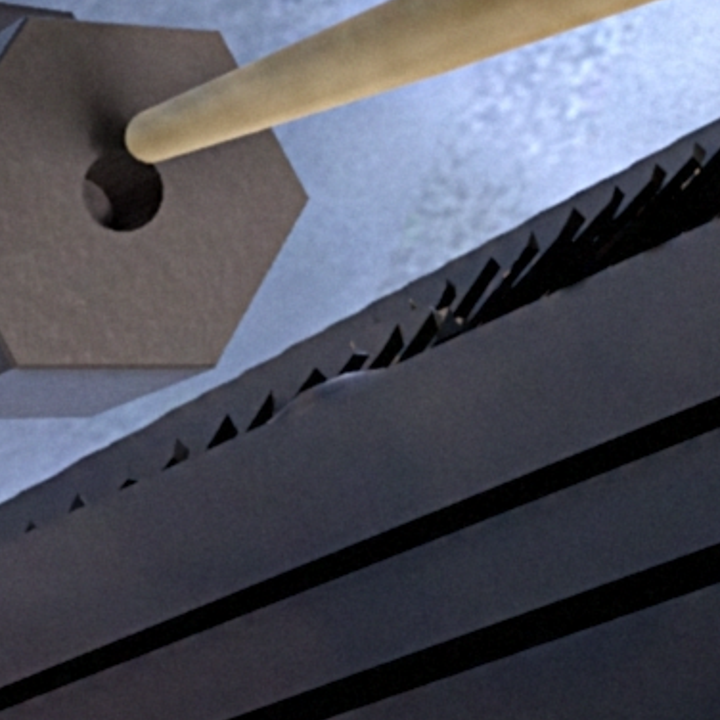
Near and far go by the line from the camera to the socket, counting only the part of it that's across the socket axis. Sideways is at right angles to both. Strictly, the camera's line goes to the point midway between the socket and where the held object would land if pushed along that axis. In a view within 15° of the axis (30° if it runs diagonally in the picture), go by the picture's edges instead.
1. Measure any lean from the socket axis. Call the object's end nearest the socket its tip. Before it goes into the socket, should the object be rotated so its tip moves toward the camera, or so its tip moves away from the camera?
It should be rotated so its tip moves toward the camera.
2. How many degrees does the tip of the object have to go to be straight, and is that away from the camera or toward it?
5°, toward the camera
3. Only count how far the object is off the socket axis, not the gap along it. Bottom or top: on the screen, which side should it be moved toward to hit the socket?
bottom
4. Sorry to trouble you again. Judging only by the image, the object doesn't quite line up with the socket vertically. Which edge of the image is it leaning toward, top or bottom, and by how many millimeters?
Top, 3 mm
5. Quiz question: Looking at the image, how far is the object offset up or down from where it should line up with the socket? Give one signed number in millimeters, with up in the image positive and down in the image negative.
+3 mm
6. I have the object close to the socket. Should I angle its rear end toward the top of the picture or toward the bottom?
Top
